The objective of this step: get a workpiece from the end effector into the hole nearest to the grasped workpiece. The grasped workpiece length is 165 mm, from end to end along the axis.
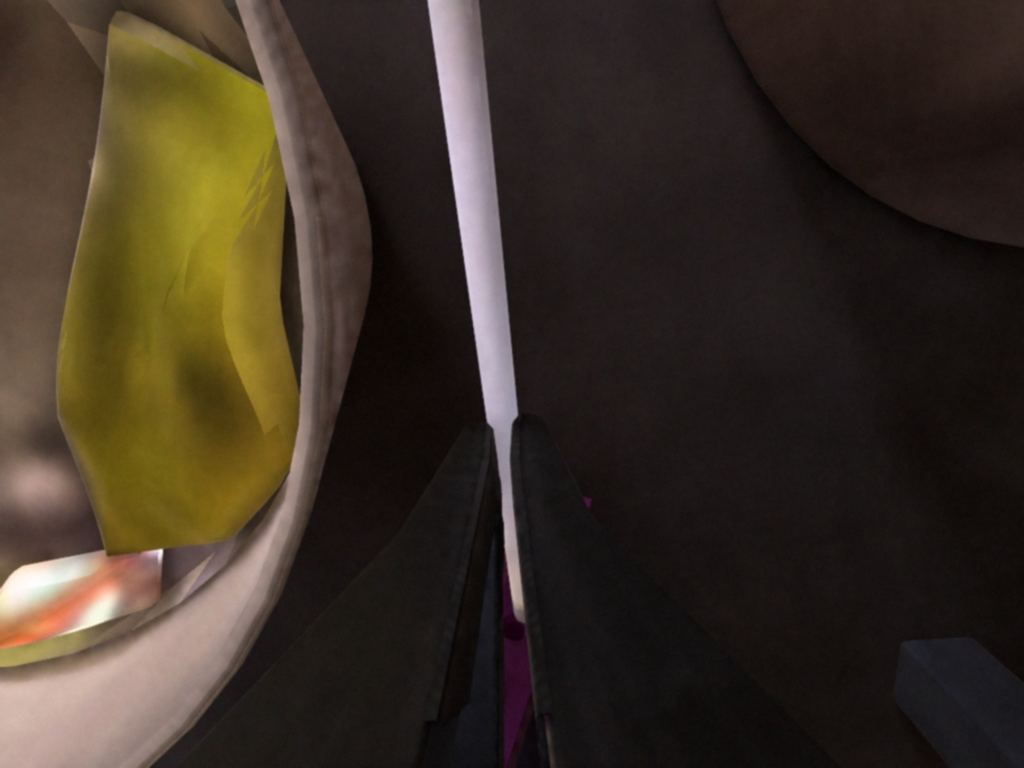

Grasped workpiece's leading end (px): (525, 613)
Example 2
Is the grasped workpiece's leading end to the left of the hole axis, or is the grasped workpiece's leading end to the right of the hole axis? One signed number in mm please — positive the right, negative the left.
+2.8
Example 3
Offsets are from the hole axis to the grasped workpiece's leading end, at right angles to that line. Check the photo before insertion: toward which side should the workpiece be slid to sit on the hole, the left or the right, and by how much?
The left, 2.8 mm
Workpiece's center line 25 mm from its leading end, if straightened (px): (526, 572)
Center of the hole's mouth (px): (514, 626)
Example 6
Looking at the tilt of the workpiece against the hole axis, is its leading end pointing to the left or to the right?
Right
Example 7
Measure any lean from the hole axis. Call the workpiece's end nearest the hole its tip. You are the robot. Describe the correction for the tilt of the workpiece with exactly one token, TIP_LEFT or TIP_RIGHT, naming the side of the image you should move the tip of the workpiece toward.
TIP_LEFT
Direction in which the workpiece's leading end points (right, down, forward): [0.06, 0.69, 0.72]
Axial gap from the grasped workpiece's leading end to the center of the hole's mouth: 4.3 mm
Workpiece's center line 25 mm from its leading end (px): (520, 571)
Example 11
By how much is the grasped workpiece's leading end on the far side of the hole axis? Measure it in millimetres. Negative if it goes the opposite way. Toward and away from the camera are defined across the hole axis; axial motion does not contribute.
+1.9
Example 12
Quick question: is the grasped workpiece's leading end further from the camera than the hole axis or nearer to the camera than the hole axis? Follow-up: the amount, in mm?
Further, 1.9 mm
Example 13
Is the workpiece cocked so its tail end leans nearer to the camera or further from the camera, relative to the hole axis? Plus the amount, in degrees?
Further, 1°
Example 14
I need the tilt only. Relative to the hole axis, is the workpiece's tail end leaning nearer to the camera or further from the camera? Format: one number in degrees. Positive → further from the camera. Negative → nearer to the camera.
+1
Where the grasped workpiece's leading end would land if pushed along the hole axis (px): (525, 619)
